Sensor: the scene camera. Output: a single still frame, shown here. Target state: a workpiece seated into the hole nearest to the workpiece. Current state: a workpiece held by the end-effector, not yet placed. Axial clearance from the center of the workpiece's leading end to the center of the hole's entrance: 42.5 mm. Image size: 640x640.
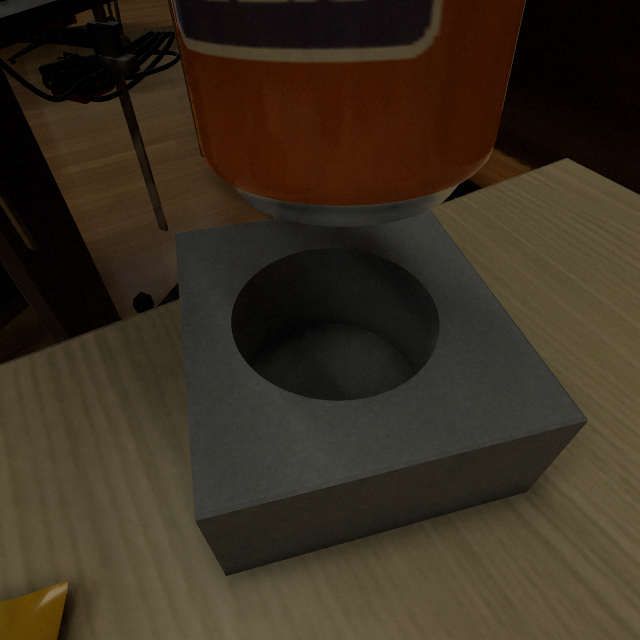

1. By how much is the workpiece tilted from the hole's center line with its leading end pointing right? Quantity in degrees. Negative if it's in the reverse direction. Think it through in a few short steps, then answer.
Leading end at [345, 176]
30 mm back along its center line: [346, 7]
If it were straight, that would be at [353, 12]
The difference has a component of 7.7 px left
At about 5.9 px/mm, that's 7.7 / 5.9 = 1.3 mm
Its top leans asin(1.3 / 30) = 2° that way, so its leading end points right
So: 2

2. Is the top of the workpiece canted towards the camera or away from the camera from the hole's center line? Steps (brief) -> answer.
If it were straight, the workpiece would be seen about 61° from end-on
It's seen about 68° from end-on
Its top leans 68 - 61 = 7° away from the camera, so its leading end points towards the camera
So: away
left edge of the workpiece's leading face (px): [237, 177]
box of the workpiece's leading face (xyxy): [235, 139, 458, 230]
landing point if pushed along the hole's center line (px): [338, 312]
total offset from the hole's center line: 0.9 mm
